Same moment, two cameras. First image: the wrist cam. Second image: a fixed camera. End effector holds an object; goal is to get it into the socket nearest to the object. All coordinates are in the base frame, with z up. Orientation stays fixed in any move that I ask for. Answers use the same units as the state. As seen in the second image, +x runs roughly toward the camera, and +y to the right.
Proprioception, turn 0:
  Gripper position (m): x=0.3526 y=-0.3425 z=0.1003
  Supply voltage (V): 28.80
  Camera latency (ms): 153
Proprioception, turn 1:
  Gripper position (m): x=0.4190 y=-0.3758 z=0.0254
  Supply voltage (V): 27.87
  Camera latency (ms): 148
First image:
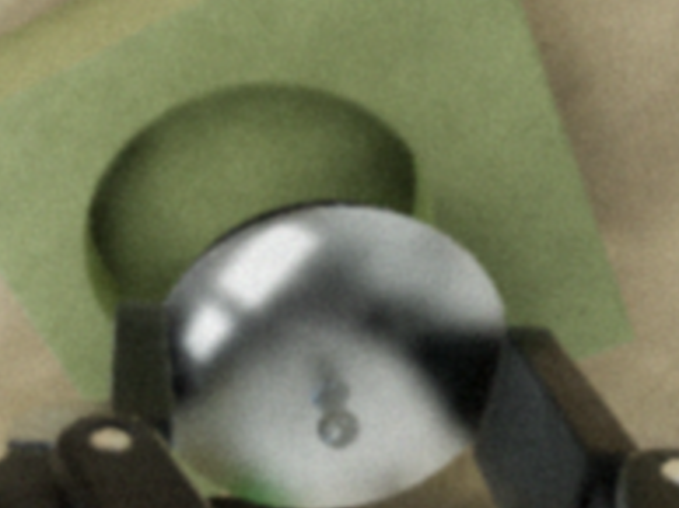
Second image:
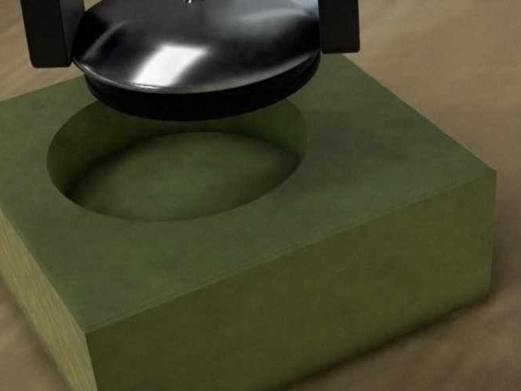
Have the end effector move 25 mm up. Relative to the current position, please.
x=0.0000 y=0.0000 z=0.0250

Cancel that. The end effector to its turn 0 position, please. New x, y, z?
x=0.3526 y=-0.3425 z=0.1003

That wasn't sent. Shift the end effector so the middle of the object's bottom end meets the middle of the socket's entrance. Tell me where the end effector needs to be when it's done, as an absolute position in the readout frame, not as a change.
x=0.4145 y=-0.3833 z=0.0050
